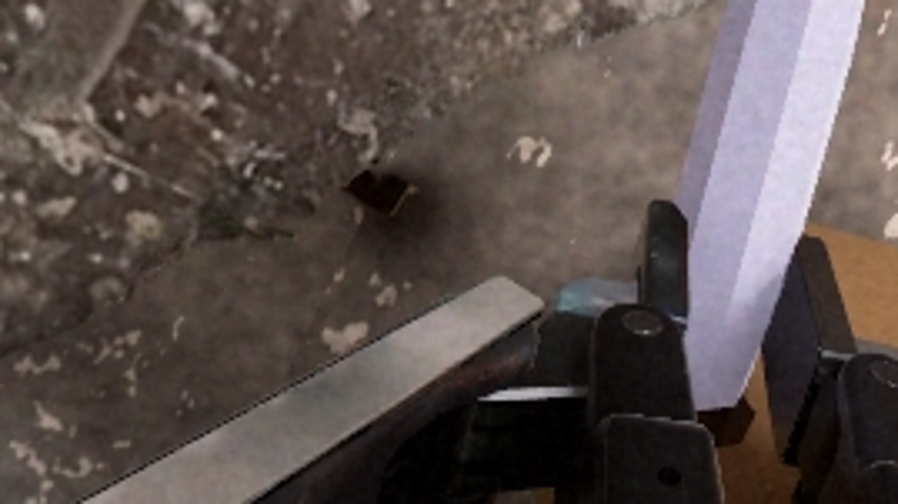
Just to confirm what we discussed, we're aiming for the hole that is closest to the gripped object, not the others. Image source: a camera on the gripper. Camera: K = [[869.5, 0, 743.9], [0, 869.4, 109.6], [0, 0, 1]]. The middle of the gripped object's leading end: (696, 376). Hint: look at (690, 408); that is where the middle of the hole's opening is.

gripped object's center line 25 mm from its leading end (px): (727, 261)
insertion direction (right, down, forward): [-0.16, 0.95, 0.29]
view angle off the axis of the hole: 54.1°
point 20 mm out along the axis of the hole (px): (706, 314)
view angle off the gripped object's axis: 55.7°

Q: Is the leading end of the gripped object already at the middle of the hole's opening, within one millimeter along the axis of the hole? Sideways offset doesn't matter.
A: no
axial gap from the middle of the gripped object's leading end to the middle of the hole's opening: 4.5 mm
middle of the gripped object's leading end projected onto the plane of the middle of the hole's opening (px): (692, 396)

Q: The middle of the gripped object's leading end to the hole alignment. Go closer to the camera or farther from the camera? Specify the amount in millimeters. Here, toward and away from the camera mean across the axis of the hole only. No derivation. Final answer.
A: 3.7 mm closer

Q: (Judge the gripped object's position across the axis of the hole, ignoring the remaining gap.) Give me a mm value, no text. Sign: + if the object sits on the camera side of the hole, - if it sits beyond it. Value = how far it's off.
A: -3.7
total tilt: 5.2°
